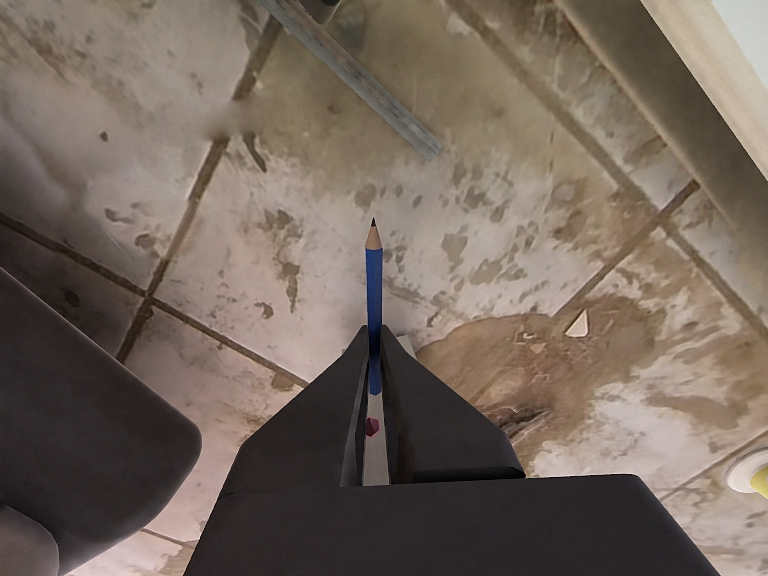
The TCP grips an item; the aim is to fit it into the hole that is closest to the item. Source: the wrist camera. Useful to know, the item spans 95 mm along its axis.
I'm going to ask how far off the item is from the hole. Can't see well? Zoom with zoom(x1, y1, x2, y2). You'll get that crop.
zoom(320, 350, 440, 470)
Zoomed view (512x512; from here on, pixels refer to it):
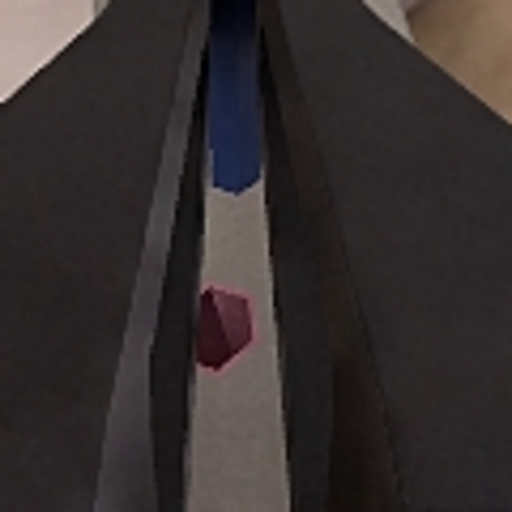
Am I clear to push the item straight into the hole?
Not yet. Tilt the item's tail end 10 degrees left, pivoting on its leading end. Shift the item 9 mm left and 2 mm closer to the camera. Then push it straight in.
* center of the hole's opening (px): [213, 327]
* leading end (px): [234, 170]
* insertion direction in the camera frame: [0.15, 0.83, 0.54]
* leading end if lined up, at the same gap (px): [172, 212]
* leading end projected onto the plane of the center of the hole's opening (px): [268, 287]
